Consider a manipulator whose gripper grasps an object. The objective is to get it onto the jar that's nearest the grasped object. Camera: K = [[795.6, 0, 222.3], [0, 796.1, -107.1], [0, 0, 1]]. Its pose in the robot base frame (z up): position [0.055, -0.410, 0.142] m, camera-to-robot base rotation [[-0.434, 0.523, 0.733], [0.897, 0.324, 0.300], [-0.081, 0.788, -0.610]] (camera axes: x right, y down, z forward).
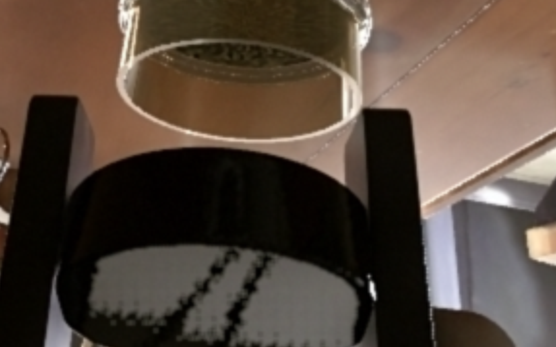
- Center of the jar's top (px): (238, 96)
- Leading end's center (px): (218, 227)
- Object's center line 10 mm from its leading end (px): (214, 297)
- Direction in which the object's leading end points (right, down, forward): [0.05, -0.66, 0.75]
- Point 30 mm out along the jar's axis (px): (223, 301)
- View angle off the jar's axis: 67 deg
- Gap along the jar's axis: 19.8 mm
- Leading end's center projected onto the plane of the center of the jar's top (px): (228, 100)

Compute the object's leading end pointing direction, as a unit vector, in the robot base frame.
[0.18, 0.06, -0.98]

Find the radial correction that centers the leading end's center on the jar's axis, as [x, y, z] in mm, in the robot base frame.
[-2.3, 0.7, 0.0]

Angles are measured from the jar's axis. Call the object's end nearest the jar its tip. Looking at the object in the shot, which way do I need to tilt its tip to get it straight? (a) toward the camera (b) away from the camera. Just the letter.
a

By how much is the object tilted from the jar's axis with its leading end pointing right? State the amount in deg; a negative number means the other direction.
-1

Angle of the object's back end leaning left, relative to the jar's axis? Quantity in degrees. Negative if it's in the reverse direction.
-1

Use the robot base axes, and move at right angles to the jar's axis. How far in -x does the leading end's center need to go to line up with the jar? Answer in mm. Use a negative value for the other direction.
2.3

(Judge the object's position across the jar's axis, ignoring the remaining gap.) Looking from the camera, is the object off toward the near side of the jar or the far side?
Far side
